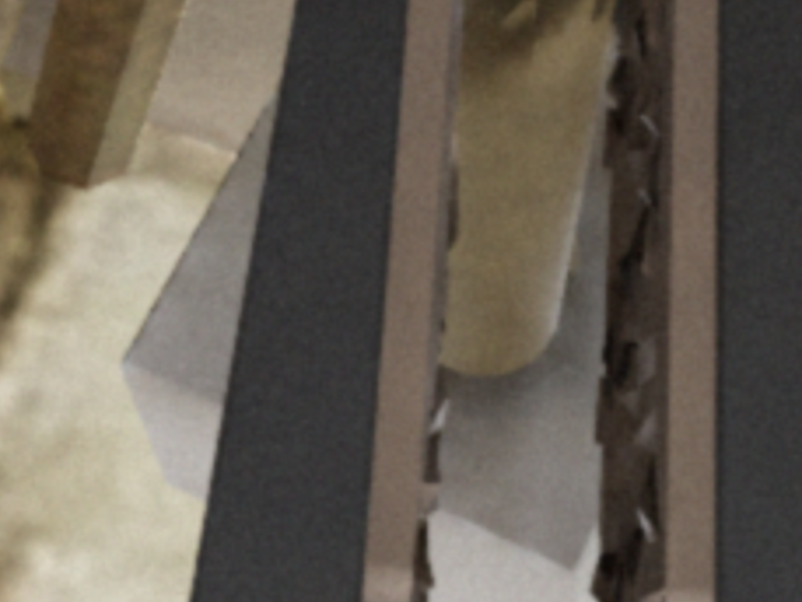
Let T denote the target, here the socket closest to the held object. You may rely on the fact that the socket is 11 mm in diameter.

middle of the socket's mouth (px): (500, 248)
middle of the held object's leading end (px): (481, 311)
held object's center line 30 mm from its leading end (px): (515, 81)
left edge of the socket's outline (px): (422, 253)
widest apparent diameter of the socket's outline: 155 px
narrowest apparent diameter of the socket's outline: 144 px
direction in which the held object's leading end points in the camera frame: [-0.04, 0.59, 0.81]
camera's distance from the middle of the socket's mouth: 21.0 cm
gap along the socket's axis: 5.4 mm
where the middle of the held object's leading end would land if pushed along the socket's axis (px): (483, 339)
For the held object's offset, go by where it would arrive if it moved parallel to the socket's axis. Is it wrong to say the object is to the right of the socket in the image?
Yes
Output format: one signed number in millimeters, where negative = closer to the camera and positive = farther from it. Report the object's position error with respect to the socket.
-6.7
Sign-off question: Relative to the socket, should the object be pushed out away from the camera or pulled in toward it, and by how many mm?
Out away from the camera, 6.7 mm
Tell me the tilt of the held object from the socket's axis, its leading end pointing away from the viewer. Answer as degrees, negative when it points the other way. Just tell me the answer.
-6
